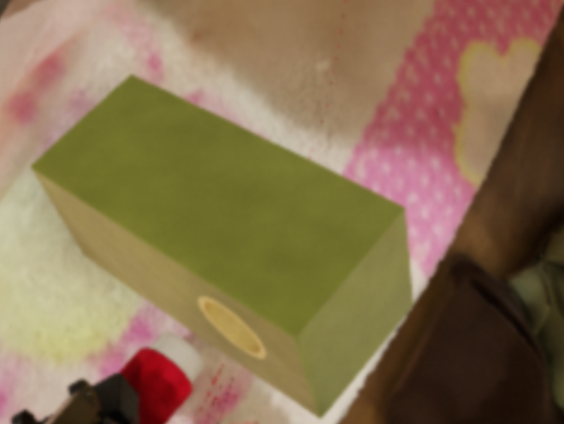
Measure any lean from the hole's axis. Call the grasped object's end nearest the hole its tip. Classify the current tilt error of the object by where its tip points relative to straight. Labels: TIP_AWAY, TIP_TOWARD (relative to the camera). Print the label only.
TIP_AWAY
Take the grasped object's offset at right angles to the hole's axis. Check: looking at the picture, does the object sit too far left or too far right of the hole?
Too far left
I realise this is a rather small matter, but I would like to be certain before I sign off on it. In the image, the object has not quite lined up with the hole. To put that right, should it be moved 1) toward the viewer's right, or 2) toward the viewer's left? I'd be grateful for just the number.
1
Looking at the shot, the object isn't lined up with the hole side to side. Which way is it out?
Left
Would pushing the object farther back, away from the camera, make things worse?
Yes
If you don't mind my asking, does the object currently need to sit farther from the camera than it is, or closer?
closer
